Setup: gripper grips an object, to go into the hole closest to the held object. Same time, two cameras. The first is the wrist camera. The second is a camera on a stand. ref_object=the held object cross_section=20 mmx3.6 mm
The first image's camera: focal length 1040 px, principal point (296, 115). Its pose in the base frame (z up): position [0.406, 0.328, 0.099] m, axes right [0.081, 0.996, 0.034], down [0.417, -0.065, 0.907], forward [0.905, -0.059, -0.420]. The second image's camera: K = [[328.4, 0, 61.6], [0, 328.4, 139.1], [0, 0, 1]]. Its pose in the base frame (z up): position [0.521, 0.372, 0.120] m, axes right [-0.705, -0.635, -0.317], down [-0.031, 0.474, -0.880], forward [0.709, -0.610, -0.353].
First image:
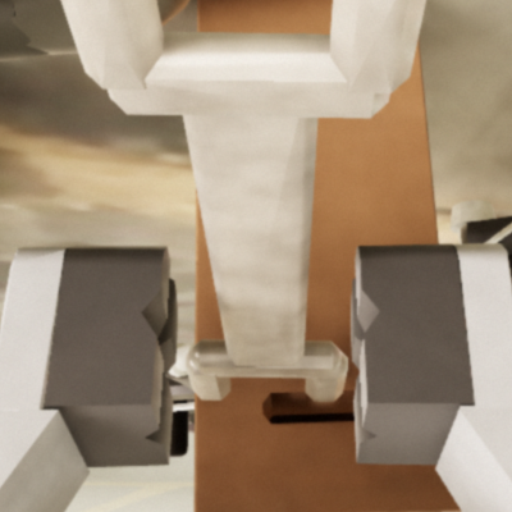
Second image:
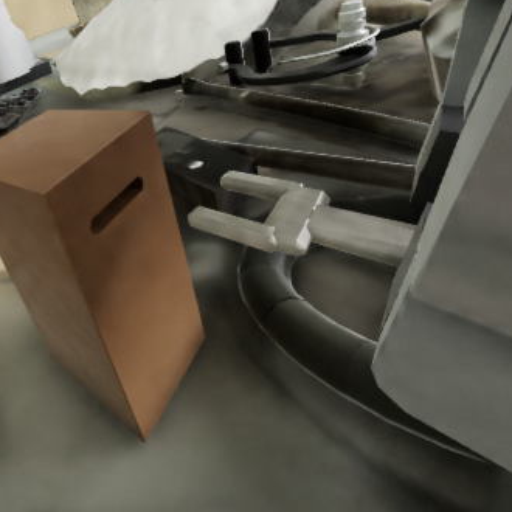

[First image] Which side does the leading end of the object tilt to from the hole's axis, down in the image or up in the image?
down
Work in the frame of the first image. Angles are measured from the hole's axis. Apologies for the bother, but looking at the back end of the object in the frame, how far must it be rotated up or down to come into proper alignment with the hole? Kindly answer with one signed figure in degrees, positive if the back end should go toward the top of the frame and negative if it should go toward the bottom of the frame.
-3°
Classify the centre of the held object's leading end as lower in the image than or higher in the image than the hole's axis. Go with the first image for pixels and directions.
lower
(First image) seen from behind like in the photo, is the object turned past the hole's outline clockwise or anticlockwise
clockwise
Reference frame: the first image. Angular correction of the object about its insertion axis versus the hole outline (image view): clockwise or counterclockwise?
counterclockwise
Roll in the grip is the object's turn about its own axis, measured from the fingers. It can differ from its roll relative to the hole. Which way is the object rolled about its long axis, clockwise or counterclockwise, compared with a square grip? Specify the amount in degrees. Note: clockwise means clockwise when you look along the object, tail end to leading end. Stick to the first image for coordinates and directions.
clockwise, 1 deg
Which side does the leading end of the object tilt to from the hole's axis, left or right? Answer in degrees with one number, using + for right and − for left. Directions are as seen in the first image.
0
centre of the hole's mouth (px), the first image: (331, 406)
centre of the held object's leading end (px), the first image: (268, 389)
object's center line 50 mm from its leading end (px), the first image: (260, 264)
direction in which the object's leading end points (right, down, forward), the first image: [-0.01, 0.47, 0.88]
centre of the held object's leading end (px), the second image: (207, 195)
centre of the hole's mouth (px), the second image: (118, 203)
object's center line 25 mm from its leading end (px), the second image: (360, 234)
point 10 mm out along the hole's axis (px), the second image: (154, 213)
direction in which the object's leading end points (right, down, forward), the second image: [-0.66, -0.12, 0.74]
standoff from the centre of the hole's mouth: 17.9 mm
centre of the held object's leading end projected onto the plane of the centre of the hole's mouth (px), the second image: (139, 182)
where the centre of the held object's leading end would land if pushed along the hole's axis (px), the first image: (270, 411)
